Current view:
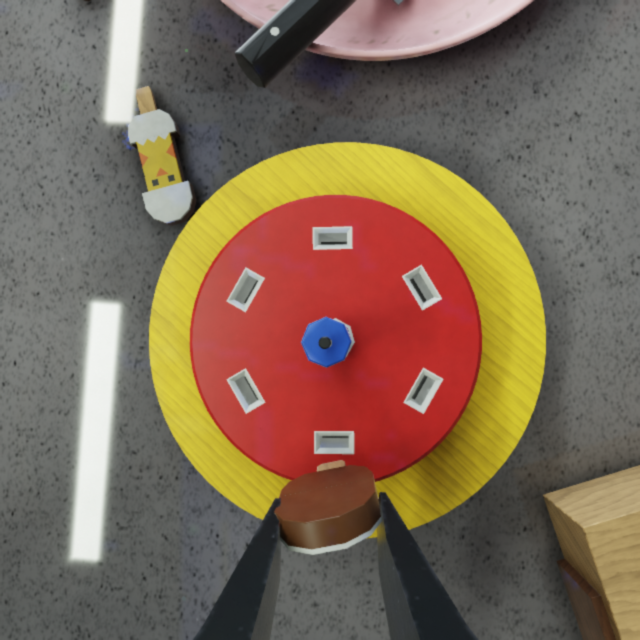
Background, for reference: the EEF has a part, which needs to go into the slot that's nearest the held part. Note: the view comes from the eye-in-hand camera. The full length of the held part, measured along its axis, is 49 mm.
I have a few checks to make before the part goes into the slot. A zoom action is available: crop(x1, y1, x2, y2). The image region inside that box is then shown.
crop(280, 400, 380, 500)
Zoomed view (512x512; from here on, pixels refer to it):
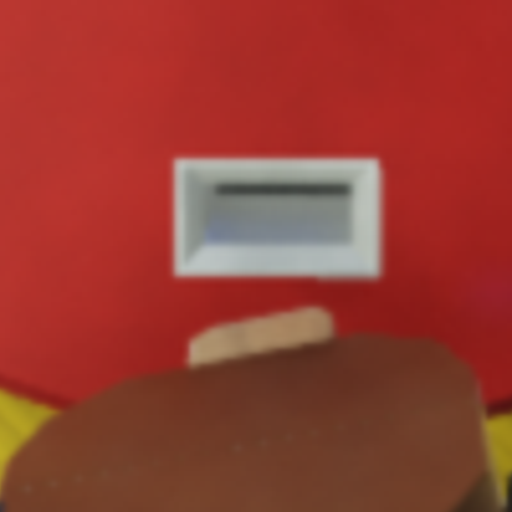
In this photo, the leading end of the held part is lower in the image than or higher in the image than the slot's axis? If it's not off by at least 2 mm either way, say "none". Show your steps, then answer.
Leading end at [267, 326], slot at [277, 217]
Gap along the axis ≈ 11.1 mm
Pushed straight in, it lands at [272, 285]
Its miss has a component of 67.6 px toward the bottom of the picture
Scale that way ≈ 14.75 px/mm
Offset = 67.6 / 14.75 = 4.6 mm
Answer: lower
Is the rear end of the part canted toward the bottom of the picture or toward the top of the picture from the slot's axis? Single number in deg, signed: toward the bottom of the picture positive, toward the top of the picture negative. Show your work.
Leading end at [267, 326]
20 mm back along its center line: [257, 447]
If it were straight, that would be at [256, 417]
The difference has a component of 29.8 px toward the bottom of the picture
At about 18.0 px/mm, that's 29.8 / 18.0 = 1.7 mm
Its rear end leans asin(1.7 / 20) = 5° that way, so its leading end points toward the top of the picture
Answer: 5
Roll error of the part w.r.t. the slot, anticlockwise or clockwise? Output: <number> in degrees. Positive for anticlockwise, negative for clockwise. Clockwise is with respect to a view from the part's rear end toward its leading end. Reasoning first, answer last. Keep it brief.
Across its leading end, its midline runs from [206, 338] to [328, 314]
Matched to the slot, that would run from [204, 326] to [330, 327]
So it's rolled about 12° anticlockwise
Answer: 12
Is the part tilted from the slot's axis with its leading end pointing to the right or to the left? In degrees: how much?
0°
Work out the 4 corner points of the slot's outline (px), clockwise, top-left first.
[190, 174], [363, 174], [364, 261], [191, 260]
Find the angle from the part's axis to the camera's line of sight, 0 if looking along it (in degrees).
19°
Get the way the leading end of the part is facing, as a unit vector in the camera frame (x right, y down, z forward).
[0.05, -0.05, 1.00]
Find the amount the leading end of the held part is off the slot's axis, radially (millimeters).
4.6 mm
